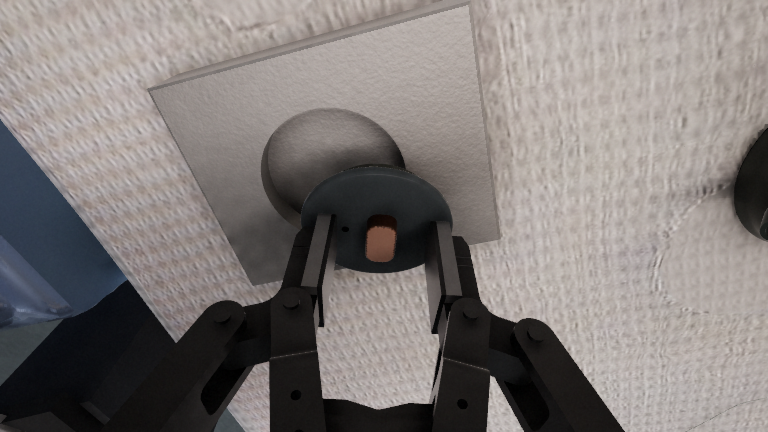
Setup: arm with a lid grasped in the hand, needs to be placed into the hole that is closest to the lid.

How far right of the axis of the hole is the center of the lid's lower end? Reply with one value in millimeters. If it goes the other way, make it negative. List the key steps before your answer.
Leading end at (377, 207), hole at (333, 179)
Gap along the axis ≈ 10.1 mm
Pushed straight in, it lands at (378, 196)
Its miss has a component of 46.7 px right
Scale that way ≈ 2.29 px/mm
Offset = 46.7 / 2.29 = 20.4 mm
=> +20.4

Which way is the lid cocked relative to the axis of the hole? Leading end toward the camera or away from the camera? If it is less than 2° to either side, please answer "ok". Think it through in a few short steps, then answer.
If it were straight, the lid would be seen about 30° from end-on
It's seen about 46° from end-on
Its rear end leans 46 - 30 = 16° away from the camera, so its leading end points toward the camera
=> toward

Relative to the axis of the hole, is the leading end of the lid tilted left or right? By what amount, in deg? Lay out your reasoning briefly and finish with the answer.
Leading end at (377, 207)
10 mm back along its center line: (376, 225)
If it were straight, that would be at (376, 220)
The difference has a component of 1.0 px right
At about 2.48 px/mm, that's 1.0 / 2.48 = 0.4 mm
Its rear end leans asin(0.4 / 10) = 2° that way, so its leading end points left
=> left, 2°

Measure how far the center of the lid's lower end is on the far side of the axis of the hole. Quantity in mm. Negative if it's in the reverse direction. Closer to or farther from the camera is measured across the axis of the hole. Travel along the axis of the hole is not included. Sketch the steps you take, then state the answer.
Leading end at (377, 207), hole at (333, 179)
Gap along the axis ≈ 10.1 mm
Pushed straight in, it lands at (378, 196)
Its miss has a component of 8.9 px away from the camera
Scale that way ≈ 2.02 px/mm
Offset = 8.9 / 2.02 = 4.4 mm
=> +4.4

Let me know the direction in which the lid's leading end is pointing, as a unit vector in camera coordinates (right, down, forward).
[0.03, -0.73, 0.68]

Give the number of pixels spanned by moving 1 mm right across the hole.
2.3
